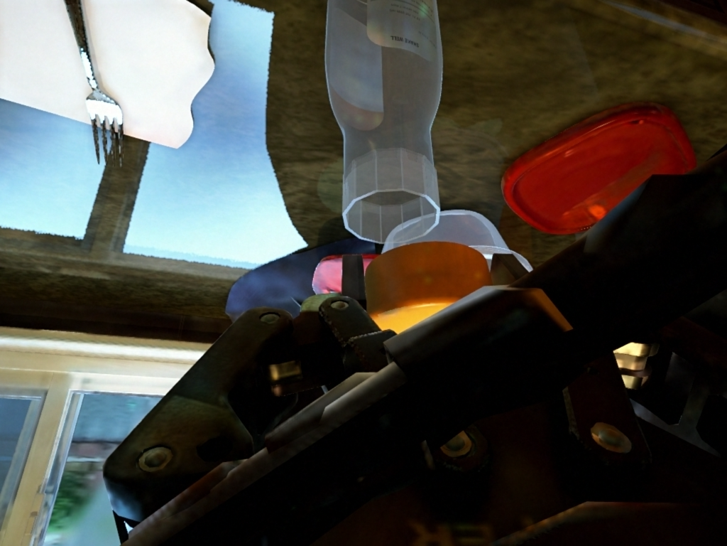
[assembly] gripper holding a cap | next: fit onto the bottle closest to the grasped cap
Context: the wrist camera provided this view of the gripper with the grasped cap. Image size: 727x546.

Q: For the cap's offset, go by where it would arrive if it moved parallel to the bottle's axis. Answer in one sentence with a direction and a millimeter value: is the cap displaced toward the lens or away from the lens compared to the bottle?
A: It is displaced 7 mm toward the lens.
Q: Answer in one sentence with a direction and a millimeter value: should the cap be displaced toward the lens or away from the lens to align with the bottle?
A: It should be displaced 7 mm away from the lens.
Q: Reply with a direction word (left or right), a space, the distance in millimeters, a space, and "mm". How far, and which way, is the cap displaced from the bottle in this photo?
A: right 12 mm
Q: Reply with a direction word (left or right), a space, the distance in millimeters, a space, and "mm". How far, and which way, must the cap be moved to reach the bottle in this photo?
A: left 12 mm
